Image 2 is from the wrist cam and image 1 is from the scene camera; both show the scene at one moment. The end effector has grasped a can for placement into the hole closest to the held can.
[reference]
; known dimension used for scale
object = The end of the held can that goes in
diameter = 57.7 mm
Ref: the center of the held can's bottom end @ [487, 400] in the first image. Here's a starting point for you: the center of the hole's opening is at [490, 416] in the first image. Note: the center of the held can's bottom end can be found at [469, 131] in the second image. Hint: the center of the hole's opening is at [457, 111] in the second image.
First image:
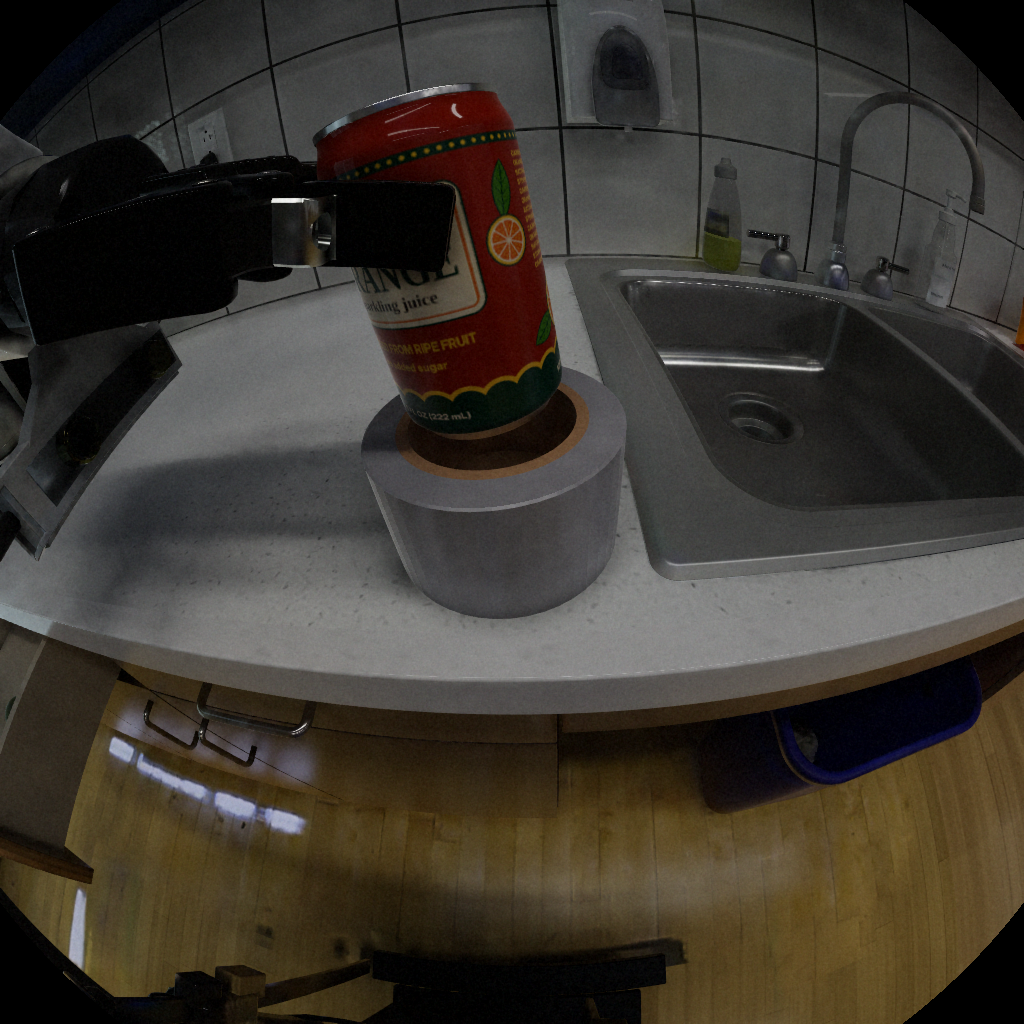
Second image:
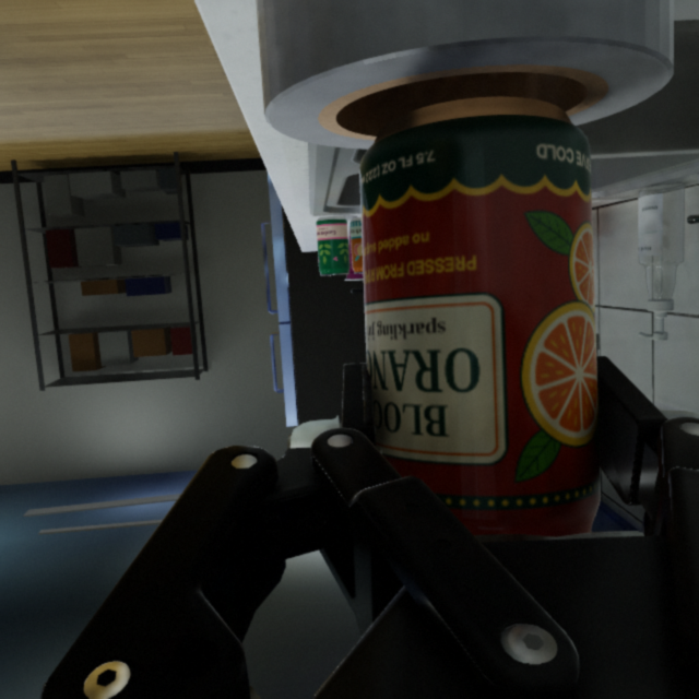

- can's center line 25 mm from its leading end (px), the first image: [470, 340]
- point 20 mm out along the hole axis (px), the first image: [484, 368]
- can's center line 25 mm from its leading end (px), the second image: [472, 228]
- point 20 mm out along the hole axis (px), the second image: [460, 190]
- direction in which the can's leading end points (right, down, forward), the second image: [-0.04, -1.00, -0.01]
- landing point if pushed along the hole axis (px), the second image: [468, 110]
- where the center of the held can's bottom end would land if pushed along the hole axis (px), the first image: [489, 412]
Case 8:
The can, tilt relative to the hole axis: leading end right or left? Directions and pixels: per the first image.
right
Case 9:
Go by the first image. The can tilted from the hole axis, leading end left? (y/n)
no
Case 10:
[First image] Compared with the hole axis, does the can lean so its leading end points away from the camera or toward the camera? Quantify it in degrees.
away, 1°
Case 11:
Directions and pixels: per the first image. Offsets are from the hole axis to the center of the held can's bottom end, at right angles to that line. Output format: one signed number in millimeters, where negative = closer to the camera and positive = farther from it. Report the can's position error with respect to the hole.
2.9
